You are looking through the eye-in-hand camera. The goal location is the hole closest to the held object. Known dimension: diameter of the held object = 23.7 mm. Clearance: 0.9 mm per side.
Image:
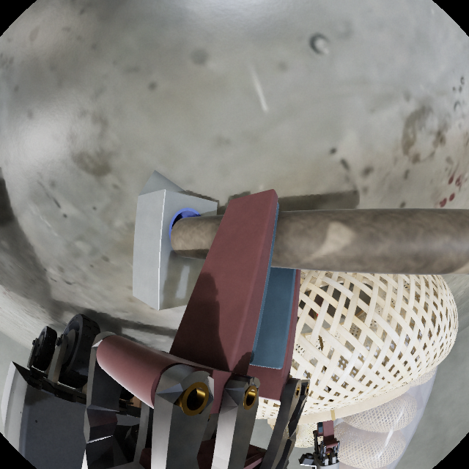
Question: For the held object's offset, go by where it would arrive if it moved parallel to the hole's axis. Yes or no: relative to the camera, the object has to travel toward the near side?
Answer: No
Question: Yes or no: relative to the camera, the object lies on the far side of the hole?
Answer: No
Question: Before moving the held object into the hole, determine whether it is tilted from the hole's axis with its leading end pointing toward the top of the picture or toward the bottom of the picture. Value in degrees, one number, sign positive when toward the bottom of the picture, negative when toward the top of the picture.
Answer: 1.4
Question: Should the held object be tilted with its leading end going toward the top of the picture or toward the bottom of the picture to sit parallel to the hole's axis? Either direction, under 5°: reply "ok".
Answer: ok
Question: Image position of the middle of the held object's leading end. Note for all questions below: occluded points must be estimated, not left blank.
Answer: (184, 237)
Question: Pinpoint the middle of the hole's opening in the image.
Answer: (188, 231)
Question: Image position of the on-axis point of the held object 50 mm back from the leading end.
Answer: (254, 239)
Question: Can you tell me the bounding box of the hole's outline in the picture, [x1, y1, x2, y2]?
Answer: [171, 210, 203, 252]
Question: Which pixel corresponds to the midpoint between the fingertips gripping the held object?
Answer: (268, 228)
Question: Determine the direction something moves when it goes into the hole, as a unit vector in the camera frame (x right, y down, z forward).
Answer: [-0.79, -0.03, 0.62]
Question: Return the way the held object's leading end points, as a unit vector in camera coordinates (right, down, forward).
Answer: [-0.78, -0.01, 0.62]
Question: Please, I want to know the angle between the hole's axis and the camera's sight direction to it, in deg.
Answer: 39.5°
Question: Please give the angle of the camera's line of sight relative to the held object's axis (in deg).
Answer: 38.2°
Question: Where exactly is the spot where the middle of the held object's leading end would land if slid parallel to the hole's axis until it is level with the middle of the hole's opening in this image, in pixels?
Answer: (184, 237)
